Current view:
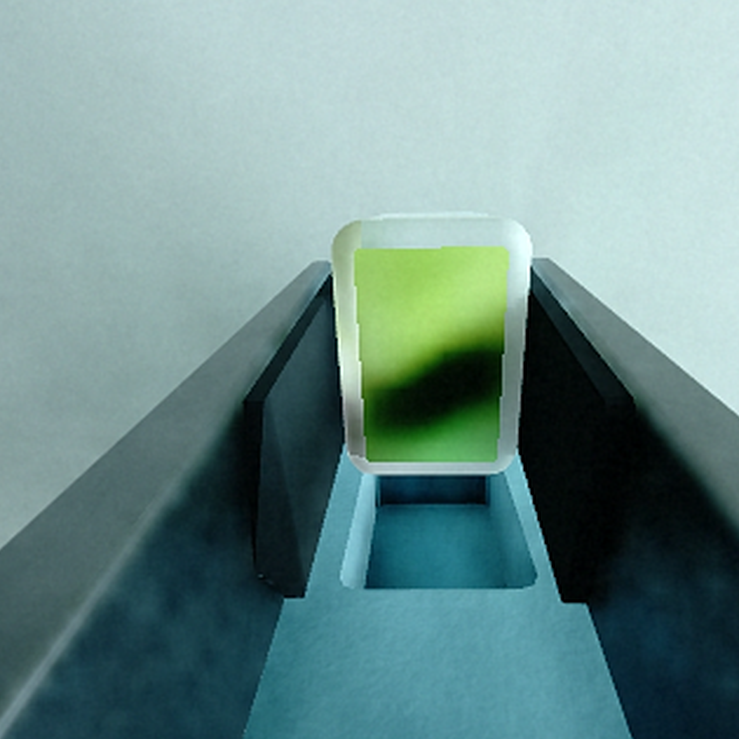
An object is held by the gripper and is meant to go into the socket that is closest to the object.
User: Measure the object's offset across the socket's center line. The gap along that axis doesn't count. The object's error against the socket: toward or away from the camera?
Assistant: Away
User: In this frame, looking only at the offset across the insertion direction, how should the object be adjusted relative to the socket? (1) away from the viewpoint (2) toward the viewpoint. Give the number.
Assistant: 2
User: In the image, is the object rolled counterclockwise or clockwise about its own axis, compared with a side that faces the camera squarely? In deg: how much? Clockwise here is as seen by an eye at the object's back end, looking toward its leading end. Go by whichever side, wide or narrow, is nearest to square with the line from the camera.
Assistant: 0°
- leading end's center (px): (430, 412)
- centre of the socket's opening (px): (434, 488)
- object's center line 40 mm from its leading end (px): (429, 233)
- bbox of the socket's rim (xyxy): [336, 428, 542, 590]
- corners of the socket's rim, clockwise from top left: (372, 430), (490, 428), (542, 589), (336, 590)
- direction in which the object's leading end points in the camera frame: [0.02, 0.93, 0.37]
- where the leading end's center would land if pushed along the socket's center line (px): (430, 475)
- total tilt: 1°
